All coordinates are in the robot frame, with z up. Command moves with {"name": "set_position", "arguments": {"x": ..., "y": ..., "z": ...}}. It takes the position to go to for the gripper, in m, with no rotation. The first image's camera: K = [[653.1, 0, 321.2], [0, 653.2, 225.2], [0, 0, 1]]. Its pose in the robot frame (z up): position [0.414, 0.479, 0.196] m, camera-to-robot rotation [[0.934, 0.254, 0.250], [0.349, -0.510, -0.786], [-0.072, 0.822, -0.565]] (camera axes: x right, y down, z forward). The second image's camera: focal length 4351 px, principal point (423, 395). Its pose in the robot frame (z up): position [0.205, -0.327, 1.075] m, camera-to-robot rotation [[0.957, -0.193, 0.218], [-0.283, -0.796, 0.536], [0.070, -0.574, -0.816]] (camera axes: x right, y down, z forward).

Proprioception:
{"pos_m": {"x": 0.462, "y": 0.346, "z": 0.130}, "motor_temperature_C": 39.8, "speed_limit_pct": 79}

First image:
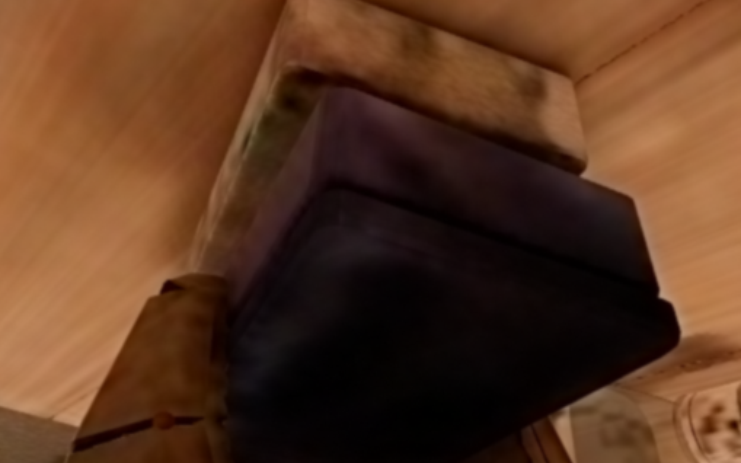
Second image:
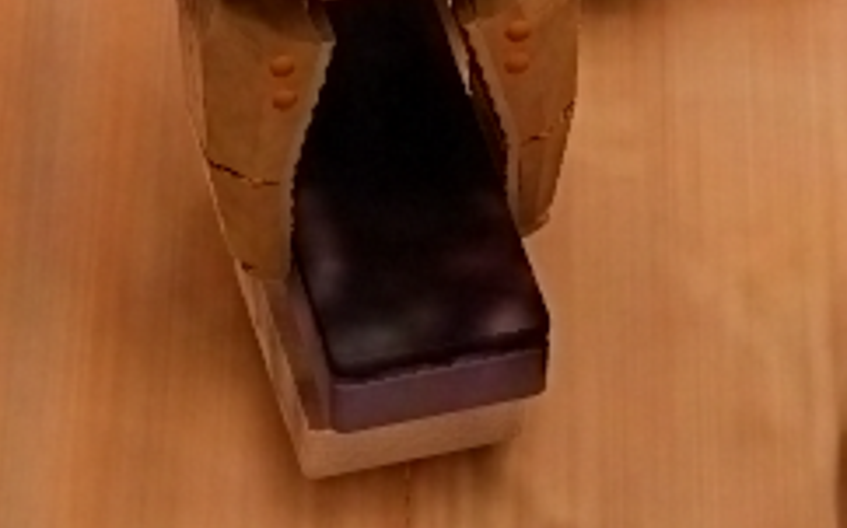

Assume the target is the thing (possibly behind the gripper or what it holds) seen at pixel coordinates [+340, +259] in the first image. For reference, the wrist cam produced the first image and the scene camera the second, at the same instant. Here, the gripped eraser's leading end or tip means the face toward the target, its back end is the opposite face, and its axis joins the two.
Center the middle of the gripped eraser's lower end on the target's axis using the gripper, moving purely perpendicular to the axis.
{"name": "set_position", "arguments": {"x": 0.460, "y": 0.350, "z": 0.130}}
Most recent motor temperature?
39.8 C
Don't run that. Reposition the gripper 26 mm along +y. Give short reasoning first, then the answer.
Now at {"x": 0.462, "y": 0.346, "z": 0.130}
Move by {"x": 0.000, "y": 0.026, "z": 0.000}
x: 0.462 + 0.000 = 0.462
y: 0.346 + 0.026 = 0.372
z: 0.130 + 0.000 = 0.130
Answer: {"name": "set_position", "arguments": {"x": 0.462, "y": 0.372, "z": 0.130}}
